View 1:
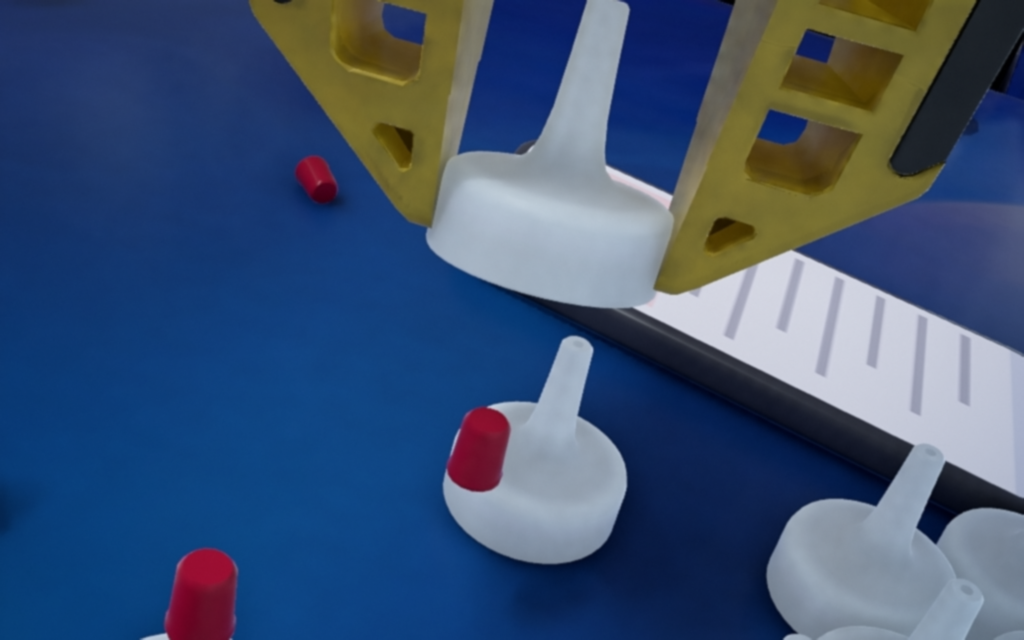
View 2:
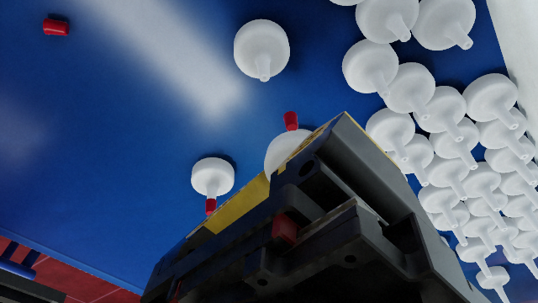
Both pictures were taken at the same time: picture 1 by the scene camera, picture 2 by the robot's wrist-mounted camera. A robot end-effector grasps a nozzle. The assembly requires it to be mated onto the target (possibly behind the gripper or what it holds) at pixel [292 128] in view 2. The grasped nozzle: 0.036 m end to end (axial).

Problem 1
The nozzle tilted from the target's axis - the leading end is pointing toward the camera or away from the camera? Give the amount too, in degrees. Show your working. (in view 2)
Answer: If it were straight, the nozzle would be seen about 44° from end-on
It's seen about 33° from end-on
Its back end leans 44 - 33 = 11° toward the camera, so its leading end points away from the camera
Answer: 11° away

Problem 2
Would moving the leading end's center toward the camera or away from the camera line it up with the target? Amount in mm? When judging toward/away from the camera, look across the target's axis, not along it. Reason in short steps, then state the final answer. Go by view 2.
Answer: View 2: leading end at [297, 158], target at [292, 128]
View 1: leading end at [541, 264], target at [488, 419]
Let g be the gap along the axis, d the offset away from view 2's camera, and s the offset to the right in view 2
s ≈ 0.1 mm
In view 2 it looks 15.5 mm out along the axis: 0.63 g + 0.78 d = 15.5
In view 1 it looks 22.2 mm out along the axis: 0.8 g - 0.5 d - 0.35 s = 22.2
Solving: g = 26.7 mm, d = -1.7 mm
Answer: 1.7 mm away

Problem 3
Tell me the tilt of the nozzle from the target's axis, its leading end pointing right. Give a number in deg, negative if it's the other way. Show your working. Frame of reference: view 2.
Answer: Leading end at [297, 158]
10 mm back along its center line: [296, 169]
If it were straight, that would be at [300, 172]
The difference has a component of 3.5 px left
At about 2.07 px/mm, that's 3.5 / 2.07 = 1.7 mm
Its back end leans asin(1.7 / 10) = 10° that way, so its leading end points right
Answer: 10

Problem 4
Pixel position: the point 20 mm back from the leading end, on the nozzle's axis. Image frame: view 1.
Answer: [578, 121]

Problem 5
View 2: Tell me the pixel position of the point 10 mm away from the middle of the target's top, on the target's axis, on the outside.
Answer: [294, 139]

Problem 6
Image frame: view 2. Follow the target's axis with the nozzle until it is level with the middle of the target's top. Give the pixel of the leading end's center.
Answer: [292, 125]

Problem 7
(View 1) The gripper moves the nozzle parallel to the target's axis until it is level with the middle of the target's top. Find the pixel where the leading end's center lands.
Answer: [498, 416]

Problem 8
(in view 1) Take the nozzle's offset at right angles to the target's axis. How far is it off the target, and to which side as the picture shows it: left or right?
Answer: 1.2 mm to the right

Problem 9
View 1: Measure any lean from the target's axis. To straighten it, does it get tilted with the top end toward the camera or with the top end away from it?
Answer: Top toward
